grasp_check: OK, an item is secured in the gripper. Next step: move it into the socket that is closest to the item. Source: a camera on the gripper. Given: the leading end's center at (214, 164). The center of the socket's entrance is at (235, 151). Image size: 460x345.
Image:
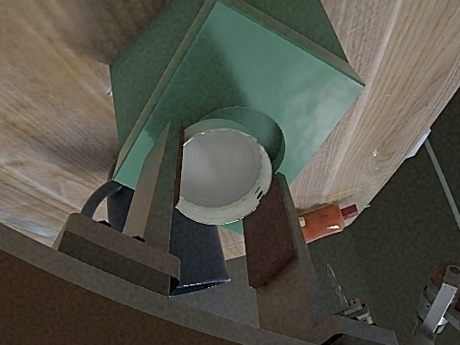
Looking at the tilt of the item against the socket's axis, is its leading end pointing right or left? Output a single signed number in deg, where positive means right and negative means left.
-7
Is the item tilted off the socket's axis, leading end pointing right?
no
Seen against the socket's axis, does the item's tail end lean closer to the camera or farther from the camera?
closer
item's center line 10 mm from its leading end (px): (218, 174)
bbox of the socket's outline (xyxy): [185, 106, 285, 191]
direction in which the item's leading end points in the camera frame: [-0.11, -0.24, 0.96]
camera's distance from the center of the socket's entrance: 18.2 cm
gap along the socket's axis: 9 mm
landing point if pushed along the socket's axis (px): (214, 152)
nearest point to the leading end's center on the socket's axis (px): (237, 163)
